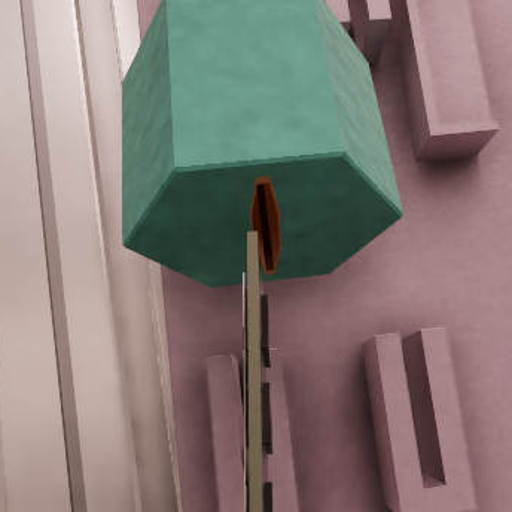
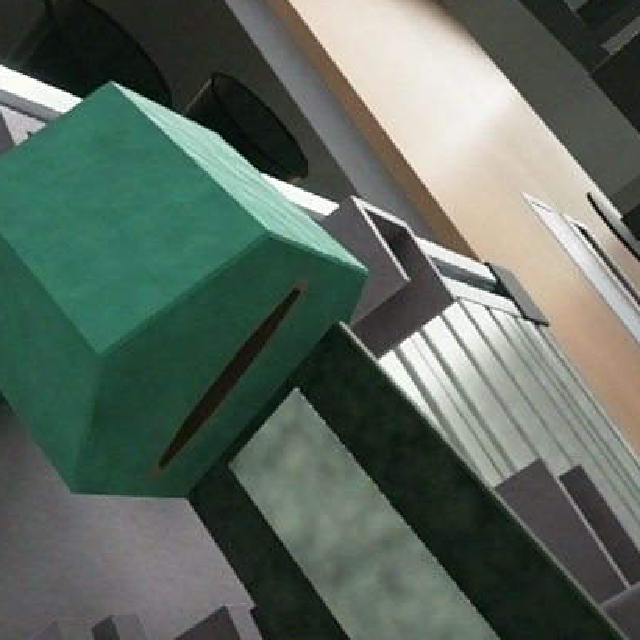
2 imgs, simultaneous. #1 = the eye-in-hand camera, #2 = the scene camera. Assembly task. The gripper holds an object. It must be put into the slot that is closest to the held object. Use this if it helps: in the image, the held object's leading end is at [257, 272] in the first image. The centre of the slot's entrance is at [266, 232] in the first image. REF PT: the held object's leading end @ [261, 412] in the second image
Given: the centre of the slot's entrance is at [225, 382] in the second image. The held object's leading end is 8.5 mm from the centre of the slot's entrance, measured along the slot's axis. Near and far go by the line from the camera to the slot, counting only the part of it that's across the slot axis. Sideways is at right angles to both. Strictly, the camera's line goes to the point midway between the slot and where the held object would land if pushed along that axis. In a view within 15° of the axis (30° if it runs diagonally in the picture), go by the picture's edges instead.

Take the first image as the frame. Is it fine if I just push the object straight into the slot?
No. Tilt the object's rear end 5 deg right and 2 deg toward the camera, pivoting on its leading end. Move the object 2.4 mm right and 1.9 mm away from the camera. Then guide it straight in.
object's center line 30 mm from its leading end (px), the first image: [260, 455]
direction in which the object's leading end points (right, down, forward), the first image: [-0.06, -0.91, 0.42]
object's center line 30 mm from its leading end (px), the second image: [404, 599]
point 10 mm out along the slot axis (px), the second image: [270, 432]
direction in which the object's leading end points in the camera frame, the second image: [-0.46, -0.62, 0.63]
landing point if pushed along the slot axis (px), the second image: [223, 369]
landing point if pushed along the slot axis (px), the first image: [252, 228]
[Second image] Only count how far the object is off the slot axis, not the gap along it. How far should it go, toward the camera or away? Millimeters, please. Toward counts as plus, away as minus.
-2.9 mm
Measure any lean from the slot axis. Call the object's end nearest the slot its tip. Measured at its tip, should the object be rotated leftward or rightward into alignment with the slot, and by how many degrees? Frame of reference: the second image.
Leftward, 4°
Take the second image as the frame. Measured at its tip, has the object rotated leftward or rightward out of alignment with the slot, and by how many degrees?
Rightward, 4°
